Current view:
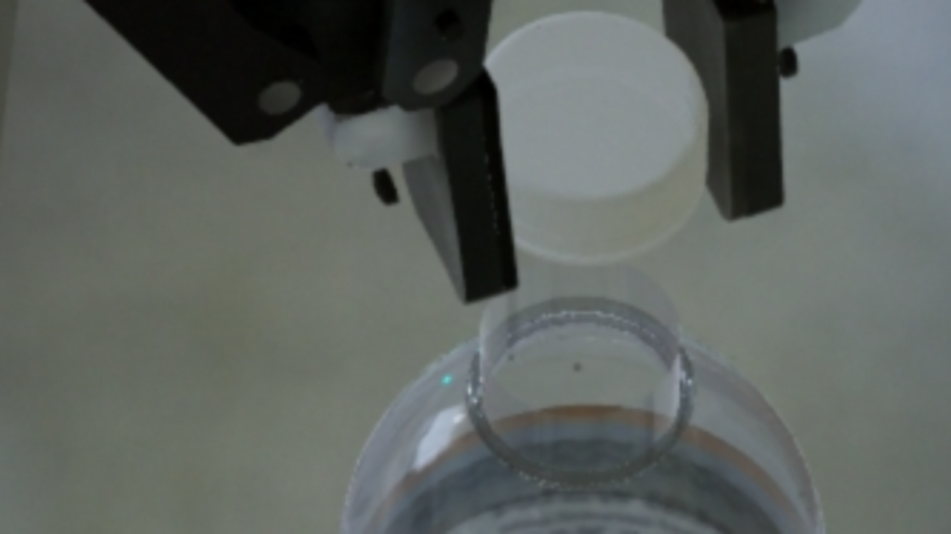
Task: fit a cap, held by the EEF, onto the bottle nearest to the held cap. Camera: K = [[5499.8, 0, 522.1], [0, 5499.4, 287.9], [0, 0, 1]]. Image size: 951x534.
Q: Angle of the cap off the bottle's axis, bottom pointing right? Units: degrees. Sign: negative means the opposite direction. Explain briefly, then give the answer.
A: Bottom at [585, 164]
10 mm back along its center line: [588, 116]
If it were straight, that would be at [584, 110]
The difference has a component of 3.5 px right
At about 8.62 px/mm, that's 3.5 / 8.62 = 0.4 mm
Its tail end leans asin(0.4 / 10) = 2° that way, so its bottom points left
Final answer: -2

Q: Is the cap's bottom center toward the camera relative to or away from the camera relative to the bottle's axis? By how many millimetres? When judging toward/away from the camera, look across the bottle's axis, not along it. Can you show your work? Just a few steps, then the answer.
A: Bottom at [585, 164], bottle at [580, 383]
Gap along the axis ≈ 43.4 mm
Pushed straight on, it lands at [586, 381]
Its miss has a component of 2.1 px away from the camera
Scale that way ≈ 6.53 px/mm
Offset = 2.1 / 6.53 = 0.3 mm
Final answer: away, 0.3 mm

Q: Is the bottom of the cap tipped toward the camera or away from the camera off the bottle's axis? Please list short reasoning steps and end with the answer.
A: Bottom at [585, 164]
10 mm back along its center line: [588, 116]
If it were straight, that would be at [584, 110]
The difference has a component of 5.4 px toward the camera
At about 6.71 px/mm, that's 5.4 / 6.71 = 0.8 mm
Its tail end leans asin(0.8 / 10) = 5° that way, so its bottom points away from the camera
Final answer: away
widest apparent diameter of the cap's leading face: 243 px
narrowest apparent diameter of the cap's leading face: 202 px
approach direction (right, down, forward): [0.01, 0.60, 0.80]
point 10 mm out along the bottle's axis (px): [580, 335]
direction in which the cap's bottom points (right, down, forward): [-0.03, 0.54, 0.84]
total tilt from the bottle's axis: 5°
